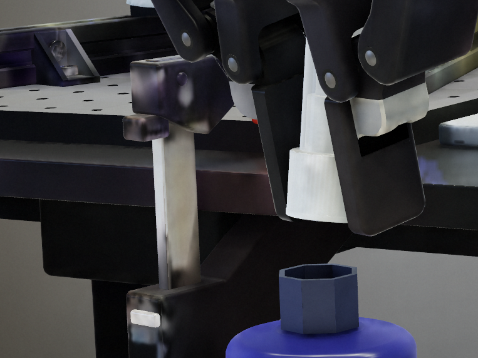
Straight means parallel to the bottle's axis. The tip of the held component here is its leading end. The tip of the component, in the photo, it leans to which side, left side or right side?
left
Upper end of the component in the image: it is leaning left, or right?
right
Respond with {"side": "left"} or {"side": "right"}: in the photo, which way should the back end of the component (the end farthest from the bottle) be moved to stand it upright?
{"side": "left"}
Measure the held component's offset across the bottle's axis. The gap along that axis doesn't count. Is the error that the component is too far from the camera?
No
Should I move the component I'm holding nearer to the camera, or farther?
I should move it farther.
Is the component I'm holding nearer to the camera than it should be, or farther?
It's nearer than it should be.
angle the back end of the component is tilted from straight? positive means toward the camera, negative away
-3.9°
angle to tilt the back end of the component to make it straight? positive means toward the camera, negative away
+3.9°
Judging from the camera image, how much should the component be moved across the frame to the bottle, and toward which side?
6 mm toward the left
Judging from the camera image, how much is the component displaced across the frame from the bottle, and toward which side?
6 mm toward the right
